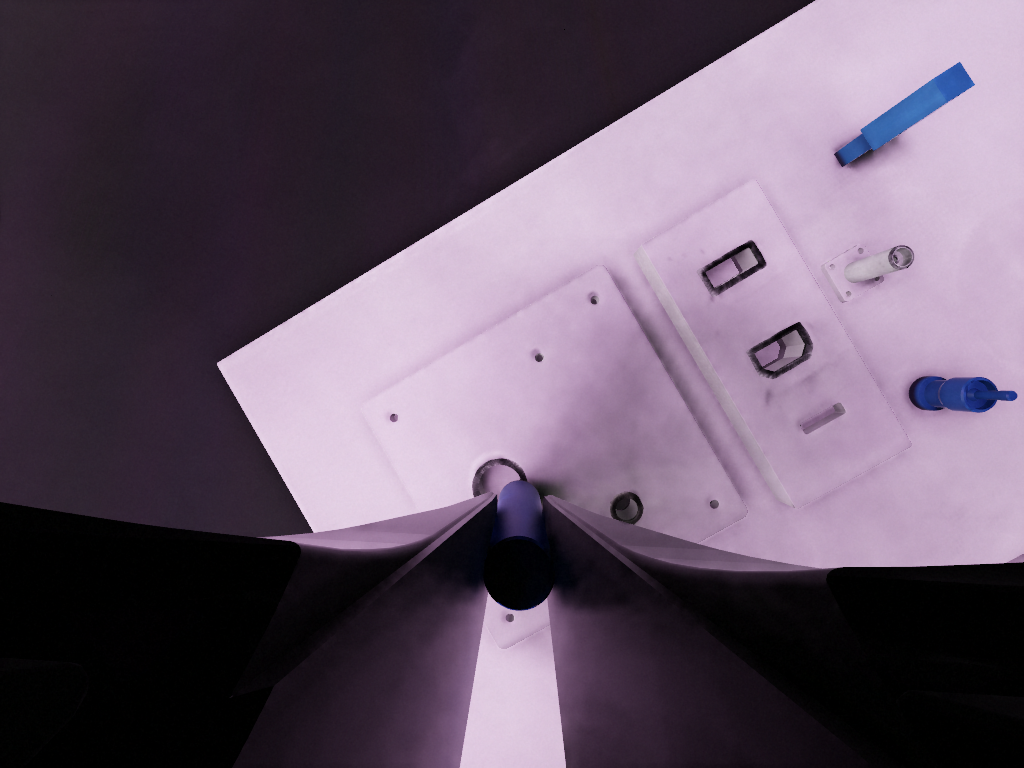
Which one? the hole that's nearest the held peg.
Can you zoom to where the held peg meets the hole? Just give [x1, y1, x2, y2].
[410, 430, 630, 650]
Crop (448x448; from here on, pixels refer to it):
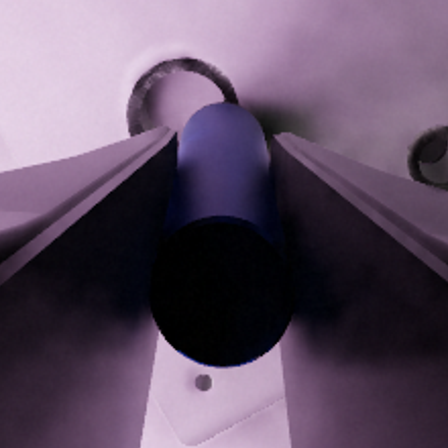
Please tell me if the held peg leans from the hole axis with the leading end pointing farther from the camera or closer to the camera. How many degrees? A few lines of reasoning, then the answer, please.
If it were straight, the held peg would be seen about 22° from end-on
It's seen about 17° from end-on
Its back end leans 22 - 17 = 5° closer to the camera, so its leading end points farther from the camera
So: Farther, 5 deg
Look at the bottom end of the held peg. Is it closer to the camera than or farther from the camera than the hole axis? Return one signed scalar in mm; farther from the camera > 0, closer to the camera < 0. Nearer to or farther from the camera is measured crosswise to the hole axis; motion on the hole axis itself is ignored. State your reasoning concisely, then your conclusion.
Leading end at [222, 144], hole at [184, 115]
Gap along the axis ≈ 3.5 mm
Pushed straight in, it lands at [222, 137]
Its miss has a component of 17.7 px farther from the camera
Scale that way ≈ 5.24 px/mm
Offset = 17.7 / 5.24 = 3.4 mm
So: 3.4
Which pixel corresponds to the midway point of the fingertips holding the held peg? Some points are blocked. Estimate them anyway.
[219, 155]
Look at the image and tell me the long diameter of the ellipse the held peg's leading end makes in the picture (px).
87 px
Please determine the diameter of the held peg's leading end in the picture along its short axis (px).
84 px
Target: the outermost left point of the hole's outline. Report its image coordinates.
[139, 110]
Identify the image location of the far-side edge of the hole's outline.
[179, 159]
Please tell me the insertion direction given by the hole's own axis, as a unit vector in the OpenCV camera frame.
[0.03, -0.01, 1.00]
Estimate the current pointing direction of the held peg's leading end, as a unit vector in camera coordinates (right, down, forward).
[0.03, 0.06, 1.00]
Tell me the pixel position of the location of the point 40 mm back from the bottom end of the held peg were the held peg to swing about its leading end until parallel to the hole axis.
[221, 276]
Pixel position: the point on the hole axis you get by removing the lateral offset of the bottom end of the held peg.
[182, 121]
